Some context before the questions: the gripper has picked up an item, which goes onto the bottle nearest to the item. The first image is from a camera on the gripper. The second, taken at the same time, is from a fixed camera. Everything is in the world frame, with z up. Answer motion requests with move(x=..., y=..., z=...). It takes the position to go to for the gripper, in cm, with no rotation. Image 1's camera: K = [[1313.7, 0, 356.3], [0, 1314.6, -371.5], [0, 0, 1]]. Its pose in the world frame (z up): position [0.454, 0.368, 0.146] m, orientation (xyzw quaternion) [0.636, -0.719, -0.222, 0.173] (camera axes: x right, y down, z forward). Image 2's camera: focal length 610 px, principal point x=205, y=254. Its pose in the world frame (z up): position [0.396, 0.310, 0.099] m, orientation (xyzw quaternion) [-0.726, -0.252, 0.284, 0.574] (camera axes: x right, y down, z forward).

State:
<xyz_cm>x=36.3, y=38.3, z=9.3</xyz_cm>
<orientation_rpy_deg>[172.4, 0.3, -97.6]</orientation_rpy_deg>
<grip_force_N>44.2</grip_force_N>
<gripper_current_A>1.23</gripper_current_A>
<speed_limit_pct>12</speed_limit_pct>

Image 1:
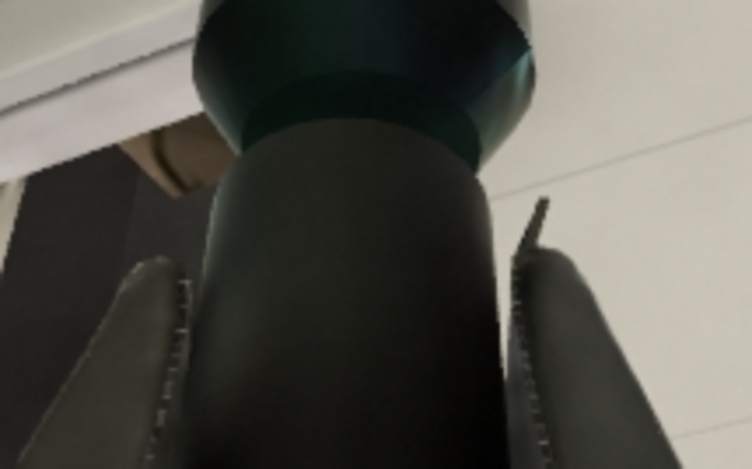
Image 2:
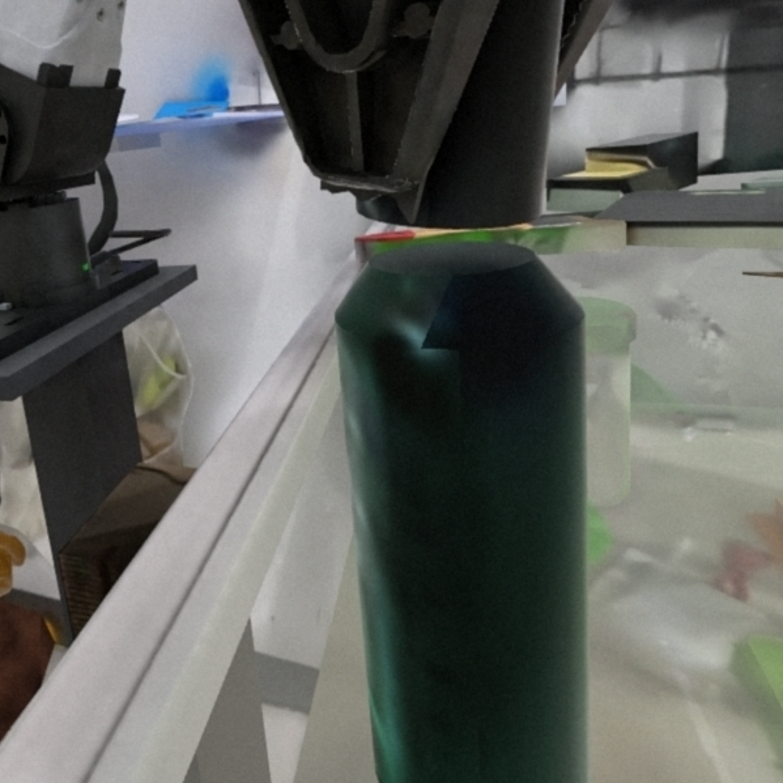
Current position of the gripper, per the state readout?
x=36.3, y=38.3, z=9.3
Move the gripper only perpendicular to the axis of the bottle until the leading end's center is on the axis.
move(x=36.3, y=38.2, z=9.3)
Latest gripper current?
1.23 A
